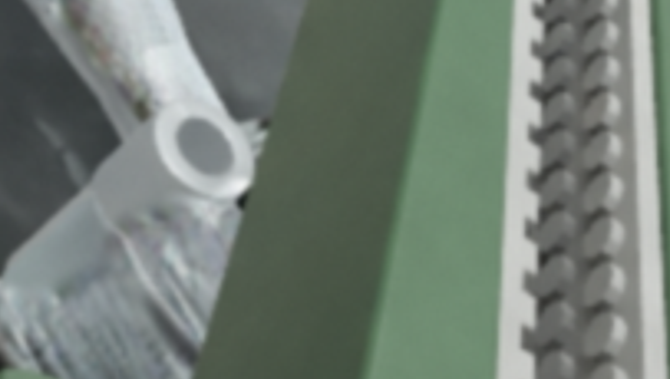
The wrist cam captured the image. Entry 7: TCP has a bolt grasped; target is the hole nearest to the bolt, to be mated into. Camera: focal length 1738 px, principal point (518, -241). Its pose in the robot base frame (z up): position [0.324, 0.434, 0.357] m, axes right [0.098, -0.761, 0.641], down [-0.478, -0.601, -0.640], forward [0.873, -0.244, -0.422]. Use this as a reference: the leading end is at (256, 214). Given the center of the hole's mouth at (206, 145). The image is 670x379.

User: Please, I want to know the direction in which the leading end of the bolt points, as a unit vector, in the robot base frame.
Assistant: [-0.01, -0.02, -1.00]
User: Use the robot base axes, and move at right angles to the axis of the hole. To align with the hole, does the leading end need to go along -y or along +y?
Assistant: +y
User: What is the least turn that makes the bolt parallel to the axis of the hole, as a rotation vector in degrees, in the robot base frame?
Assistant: [1, -1, 0]
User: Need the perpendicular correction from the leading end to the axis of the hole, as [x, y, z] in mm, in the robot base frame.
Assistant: [5.5, 6.7, 0.0]
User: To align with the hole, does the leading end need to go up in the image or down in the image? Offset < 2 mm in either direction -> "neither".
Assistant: up
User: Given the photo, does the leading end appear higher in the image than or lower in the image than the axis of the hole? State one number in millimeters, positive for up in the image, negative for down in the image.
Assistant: -8.2
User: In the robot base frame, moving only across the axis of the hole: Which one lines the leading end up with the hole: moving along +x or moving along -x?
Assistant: +x
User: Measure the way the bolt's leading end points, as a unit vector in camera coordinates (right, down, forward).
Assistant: [-0.63, 0.66, 0.42]
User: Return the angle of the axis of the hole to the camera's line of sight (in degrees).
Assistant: 49.2
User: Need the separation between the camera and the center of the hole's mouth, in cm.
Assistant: 17.7 cm
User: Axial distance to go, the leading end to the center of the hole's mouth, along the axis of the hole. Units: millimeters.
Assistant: 1.5 mm
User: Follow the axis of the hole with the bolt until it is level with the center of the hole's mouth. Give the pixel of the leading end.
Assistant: (247, 222)
